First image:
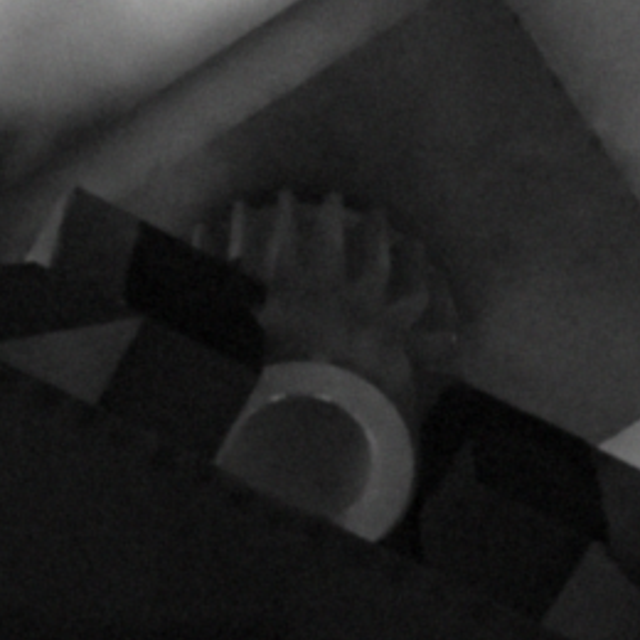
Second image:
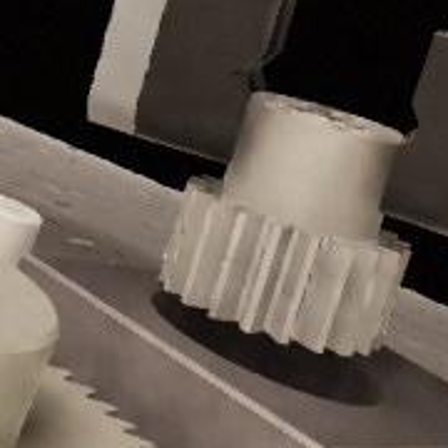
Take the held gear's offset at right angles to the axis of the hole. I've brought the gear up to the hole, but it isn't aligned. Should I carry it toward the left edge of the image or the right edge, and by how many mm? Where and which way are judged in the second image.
The right edge, 1.2 mm
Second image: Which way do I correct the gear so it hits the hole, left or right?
right
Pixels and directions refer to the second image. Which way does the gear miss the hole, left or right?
left
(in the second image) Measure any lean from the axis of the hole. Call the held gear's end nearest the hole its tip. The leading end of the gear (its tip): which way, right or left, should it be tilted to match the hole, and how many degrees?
Left, 5°
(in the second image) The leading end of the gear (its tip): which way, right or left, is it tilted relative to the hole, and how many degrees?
Right, 5°
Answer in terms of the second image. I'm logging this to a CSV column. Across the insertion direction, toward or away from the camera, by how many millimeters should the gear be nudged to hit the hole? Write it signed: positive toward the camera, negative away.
2.6
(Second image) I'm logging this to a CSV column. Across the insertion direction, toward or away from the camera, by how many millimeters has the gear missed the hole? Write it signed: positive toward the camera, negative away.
-2.6
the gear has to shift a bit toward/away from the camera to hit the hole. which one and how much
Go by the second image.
toward, 2.6 mm
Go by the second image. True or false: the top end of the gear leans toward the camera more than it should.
True
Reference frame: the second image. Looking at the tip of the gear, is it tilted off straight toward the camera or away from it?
Away
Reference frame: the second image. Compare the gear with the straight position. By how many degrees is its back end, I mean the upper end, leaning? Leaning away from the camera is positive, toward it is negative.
-2°
